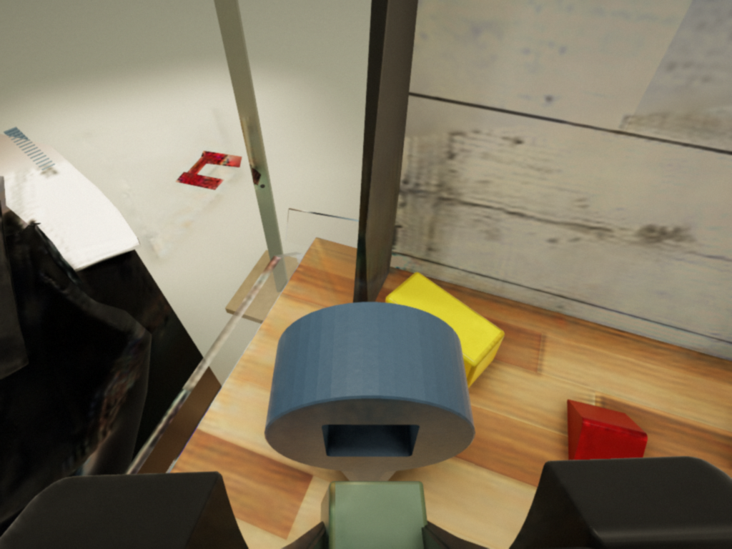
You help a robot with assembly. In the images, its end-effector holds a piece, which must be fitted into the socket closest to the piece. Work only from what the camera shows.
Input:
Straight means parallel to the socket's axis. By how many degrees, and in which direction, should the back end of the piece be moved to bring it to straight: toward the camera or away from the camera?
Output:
2°, toward the camera
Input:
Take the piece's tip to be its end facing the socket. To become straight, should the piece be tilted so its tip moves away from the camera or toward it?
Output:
It should be tilted so its tip moves away from the camera.
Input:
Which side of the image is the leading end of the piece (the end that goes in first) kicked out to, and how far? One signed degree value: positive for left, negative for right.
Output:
2°
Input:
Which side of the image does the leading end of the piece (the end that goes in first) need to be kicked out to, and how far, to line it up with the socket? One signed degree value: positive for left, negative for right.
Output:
-2°
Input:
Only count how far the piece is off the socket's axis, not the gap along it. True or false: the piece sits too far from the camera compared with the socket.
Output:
False
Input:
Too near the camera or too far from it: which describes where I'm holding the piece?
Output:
Too near the camera.
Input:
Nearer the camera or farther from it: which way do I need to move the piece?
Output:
Farther from it.
